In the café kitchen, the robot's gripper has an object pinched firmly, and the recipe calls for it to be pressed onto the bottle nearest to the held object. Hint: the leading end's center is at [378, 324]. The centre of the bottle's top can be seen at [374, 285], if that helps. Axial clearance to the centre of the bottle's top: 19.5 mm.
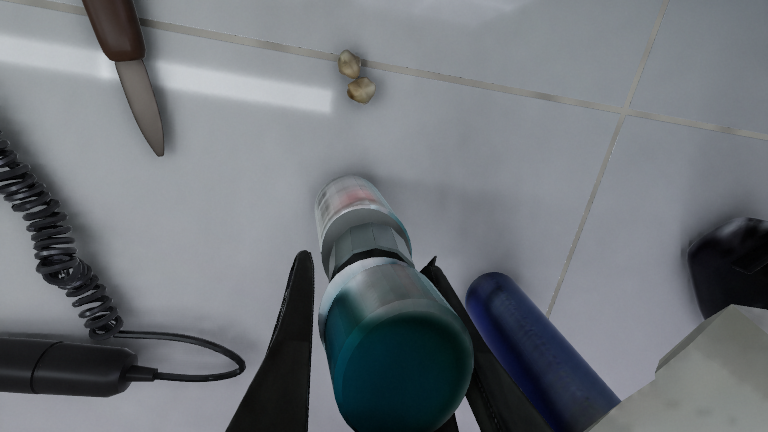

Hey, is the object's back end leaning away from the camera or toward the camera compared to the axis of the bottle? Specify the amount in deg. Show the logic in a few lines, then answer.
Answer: If it were straight, the object would be seen about 38° from end-on
It's seen about 37° from end-on
Its back end leans 38 - 37 = 1° toward the camera, so its leading end points away from the camera
Answer: 1° toward
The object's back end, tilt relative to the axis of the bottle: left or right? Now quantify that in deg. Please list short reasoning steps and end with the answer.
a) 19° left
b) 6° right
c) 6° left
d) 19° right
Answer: Leading end at [378, 324]
20 mm back along its center line: [395, 373]
If it were straight, that would be at [387, 377]
The difference has a component of 8.6 px right
At about 4.16 px/mm, that's 8.6 / 4.16 = 2.1 mm
Its back end leans asin(2.1 / 20) = 6° that way, so its leading end points left
Answer: b
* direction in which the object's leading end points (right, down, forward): [-0.22, -0.30, 0.93]
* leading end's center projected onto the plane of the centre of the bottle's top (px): [372, 288]
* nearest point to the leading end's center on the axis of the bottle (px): [381, 321]
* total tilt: 6°
